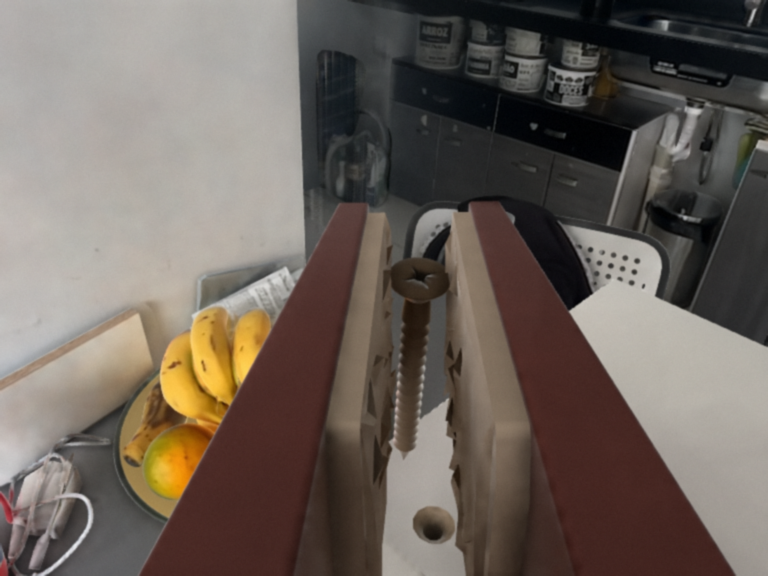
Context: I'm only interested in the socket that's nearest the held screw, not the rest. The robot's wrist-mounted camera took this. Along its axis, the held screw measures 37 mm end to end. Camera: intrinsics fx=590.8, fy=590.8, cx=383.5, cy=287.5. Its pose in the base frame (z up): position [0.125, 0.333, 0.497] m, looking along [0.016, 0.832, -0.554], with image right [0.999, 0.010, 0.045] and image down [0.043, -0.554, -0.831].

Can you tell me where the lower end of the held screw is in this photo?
(403, 460)

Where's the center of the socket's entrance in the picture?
(433, 524)

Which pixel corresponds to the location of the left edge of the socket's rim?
(415, 521)

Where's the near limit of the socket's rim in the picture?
(432, 540)

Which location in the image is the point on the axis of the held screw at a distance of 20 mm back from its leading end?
(411, 373)

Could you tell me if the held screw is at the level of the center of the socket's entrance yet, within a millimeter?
No

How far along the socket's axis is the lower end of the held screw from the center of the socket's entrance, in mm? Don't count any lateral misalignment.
22 mm

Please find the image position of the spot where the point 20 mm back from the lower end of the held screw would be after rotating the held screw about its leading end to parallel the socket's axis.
(412, 361)

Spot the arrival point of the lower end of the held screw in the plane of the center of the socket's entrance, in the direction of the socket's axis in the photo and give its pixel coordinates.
(395, 543)

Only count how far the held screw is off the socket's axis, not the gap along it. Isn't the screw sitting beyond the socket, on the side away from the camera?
No

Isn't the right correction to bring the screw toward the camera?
No

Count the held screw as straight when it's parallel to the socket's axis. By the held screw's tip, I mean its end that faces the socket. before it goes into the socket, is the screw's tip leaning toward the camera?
no

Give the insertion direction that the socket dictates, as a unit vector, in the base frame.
[0.00, 0.00, -1.00]

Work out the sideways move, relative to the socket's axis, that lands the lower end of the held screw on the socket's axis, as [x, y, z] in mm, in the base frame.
[6.9, 4.0, 0.0]

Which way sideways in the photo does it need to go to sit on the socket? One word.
right

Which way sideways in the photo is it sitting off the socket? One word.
left

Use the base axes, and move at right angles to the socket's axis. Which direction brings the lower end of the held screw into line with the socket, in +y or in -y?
+y

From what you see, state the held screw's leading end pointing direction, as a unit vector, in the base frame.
[0.01, 0.11, -0.99]
